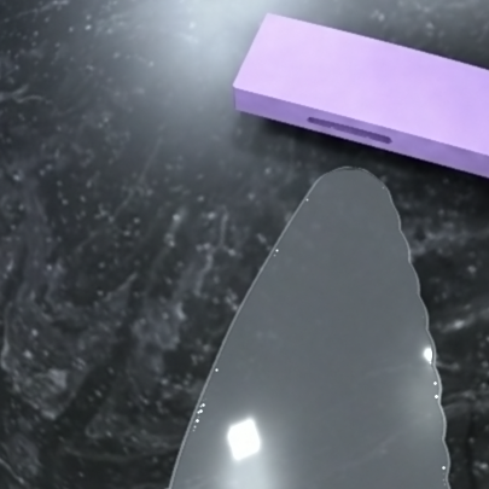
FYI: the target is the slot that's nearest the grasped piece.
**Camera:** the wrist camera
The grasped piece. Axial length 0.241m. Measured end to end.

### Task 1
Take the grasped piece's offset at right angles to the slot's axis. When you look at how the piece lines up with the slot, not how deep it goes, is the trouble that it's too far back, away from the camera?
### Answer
Yes
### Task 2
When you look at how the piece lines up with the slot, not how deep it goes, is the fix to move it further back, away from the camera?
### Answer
No
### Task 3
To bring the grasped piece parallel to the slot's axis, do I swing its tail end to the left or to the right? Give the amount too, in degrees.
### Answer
Left, 8 degrees
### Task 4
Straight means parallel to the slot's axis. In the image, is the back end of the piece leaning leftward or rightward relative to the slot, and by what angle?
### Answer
Rightward, 8°
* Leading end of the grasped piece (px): (355, 166)
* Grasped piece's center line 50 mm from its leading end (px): (331, 349)
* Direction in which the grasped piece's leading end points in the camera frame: [0.13, -0.83, 0.55]
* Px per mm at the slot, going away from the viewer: 2.2
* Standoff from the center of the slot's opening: 8.9 mm
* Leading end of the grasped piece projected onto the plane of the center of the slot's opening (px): (362, 140)
